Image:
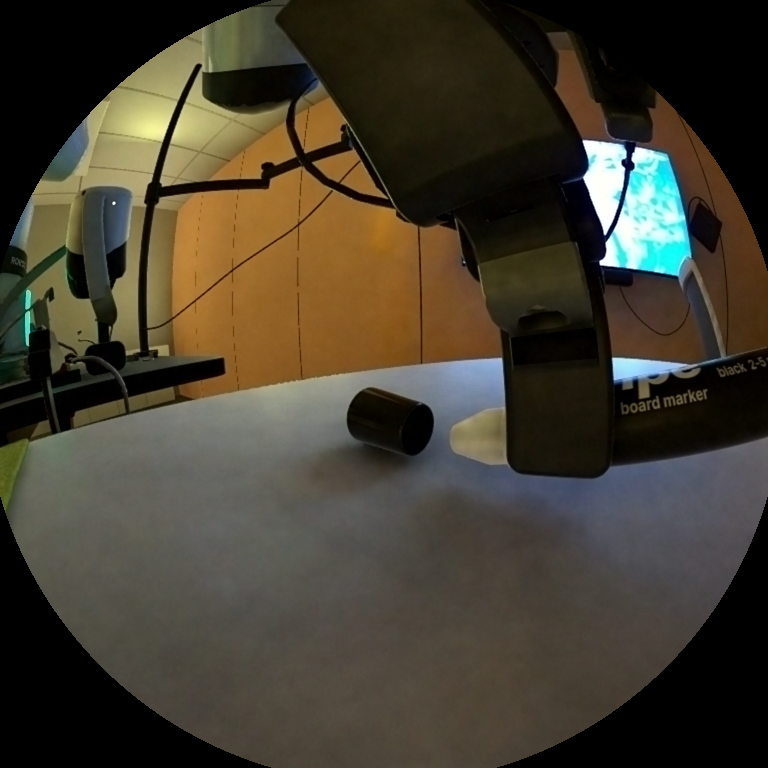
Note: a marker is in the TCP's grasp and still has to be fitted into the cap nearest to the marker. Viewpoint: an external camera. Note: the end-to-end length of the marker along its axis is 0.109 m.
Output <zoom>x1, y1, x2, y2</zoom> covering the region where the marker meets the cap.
<zoom>330, 340, 510, 520</zoom>
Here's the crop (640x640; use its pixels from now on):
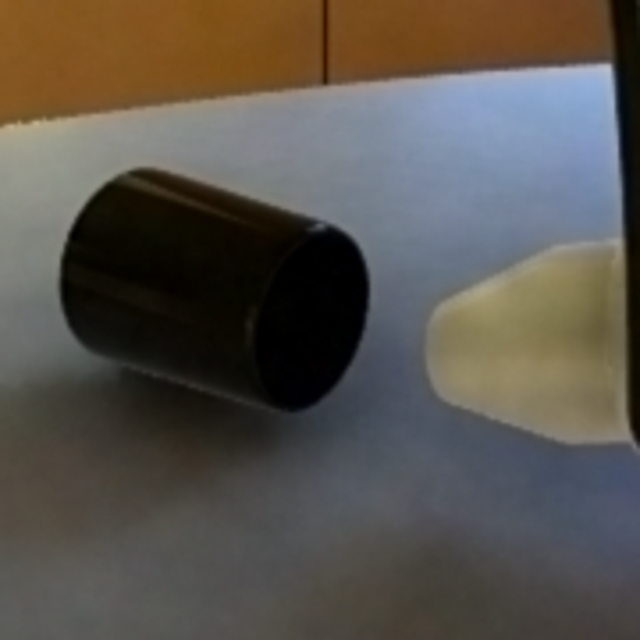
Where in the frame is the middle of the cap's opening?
(314, 321)
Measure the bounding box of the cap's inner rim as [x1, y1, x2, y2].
[256, 236, 365, 403]
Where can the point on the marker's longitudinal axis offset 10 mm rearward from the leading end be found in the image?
(568, 344)
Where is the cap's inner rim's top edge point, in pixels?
(339, 237)
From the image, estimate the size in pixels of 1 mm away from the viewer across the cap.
6.8
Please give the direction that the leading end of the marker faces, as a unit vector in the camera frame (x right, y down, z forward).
[-0.70, 0.16, 0.69]
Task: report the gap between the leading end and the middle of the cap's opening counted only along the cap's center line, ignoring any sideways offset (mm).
12.4 mm
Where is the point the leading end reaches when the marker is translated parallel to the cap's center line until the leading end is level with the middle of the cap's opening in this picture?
(327, 315)
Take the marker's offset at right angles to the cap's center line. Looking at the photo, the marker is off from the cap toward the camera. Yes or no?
No
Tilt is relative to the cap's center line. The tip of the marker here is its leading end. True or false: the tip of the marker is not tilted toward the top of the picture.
True
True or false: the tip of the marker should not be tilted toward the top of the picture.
False
